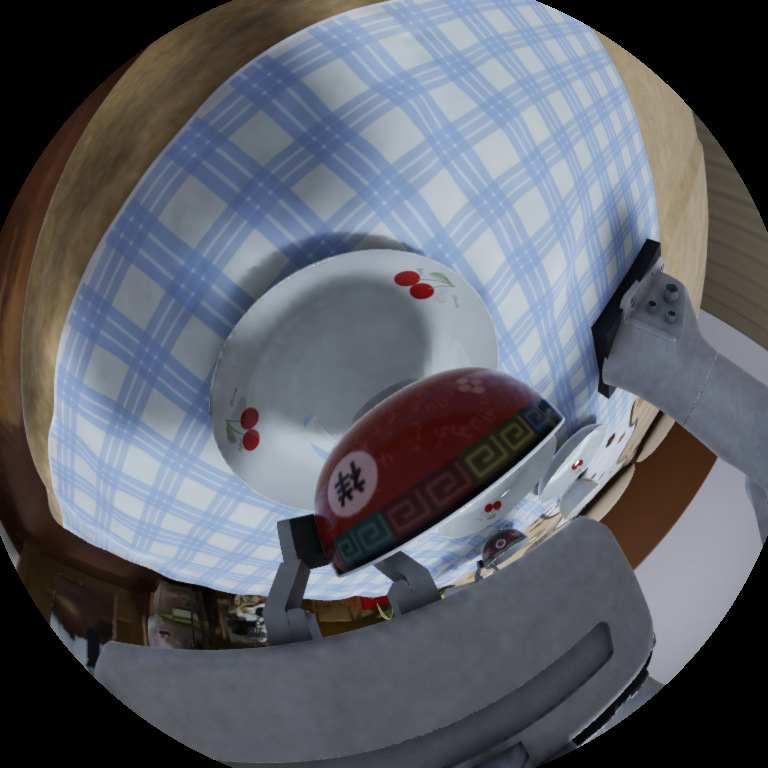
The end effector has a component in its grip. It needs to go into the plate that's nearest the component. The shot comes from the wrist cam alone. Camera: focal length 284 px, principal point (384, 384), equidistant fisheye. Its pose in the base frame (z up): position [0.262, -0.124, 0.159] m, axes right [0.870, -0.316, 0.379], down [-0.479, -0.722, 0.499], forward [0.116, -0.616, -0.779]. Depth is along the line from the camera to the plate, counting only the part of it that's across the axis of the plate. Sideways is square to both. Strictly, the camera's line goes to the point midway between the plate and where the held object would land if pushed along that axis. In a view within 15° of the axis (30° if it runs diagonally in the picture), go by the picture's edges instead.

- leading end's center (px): (389, 409)
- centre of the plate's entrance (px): (375, 415)
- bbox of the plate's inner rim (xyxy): [212, 252, 497, 510]
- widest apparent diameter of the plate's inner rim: 299 px
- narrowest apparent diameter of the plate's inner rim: 239 px
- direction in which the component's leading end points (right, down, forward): [-0.52, -0.73, 0.45]
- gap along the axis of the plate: 26 mm
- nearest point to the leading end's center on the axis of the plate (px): (392, 444)
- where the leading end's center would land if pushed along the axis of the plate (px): (370, 382)
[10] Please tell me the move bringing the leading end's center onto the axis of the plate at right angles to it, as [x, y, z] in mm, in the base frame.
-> [-6.0, -23.8, 0.0]
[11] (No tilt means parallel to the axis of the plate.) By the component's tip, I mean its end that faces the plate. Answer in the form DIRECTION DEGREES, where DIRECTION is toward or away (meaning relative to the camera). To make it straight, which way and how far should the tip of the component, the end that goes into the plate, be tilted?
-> away 25
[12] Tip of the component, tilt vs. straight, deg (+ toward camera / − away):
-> 25°
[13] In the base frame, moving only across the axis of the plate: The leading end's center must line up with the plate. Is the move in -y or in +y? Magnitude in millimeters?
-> -y, 24 mm
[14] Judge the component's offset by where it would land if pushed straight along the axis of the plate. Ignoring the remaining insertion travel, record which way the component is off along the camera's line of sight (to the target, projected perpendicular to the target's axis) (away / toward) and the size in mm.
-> Toward, 23 mm
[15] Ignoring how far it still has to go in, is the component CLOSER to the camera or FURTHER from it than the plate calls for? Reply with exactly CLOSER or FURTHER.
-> CLOSER
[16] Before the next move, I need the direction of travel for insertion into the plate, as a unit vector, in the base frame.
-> [0.00, 0.00, -1.00]
